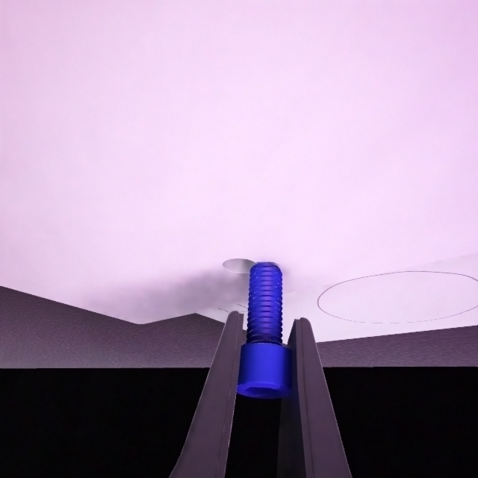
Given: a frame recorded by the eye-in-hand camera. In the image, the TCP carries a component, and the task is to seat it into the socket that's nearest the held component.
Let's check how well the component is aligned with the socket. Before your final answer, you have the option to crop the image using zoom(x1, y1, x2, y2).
zoom(140, 230, 320, 410)
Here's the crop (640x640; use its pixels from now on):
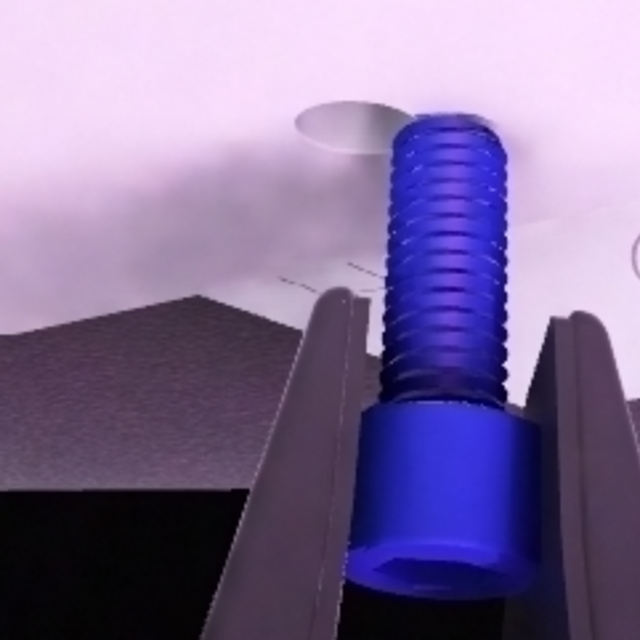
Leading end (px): (449, 147)
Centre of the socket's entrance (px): (358, 129)
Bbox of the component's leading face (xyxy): [392, 116, 507, 175]
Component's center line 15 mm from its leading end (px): (444, 356)
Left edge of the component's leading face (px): (391, 144)
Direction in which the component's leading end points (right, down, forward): [0.07, -0.81, 0.59]
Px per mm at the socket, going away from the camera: 5.8
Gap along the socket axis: 1 mm
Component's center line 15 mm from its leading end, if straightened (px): (443, 366)
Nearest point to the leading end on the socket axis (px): (357, 146)
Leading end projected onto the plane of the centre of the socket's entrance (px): (450, 130)
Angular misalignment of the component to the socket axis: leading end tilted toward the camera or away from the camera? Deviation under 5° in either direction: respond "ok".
Away
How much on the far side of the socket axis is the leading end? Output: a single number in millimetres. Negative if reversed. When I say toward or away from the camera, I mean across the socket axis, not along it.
-1
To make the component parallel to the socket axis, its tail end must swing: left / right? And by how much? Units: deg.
0°
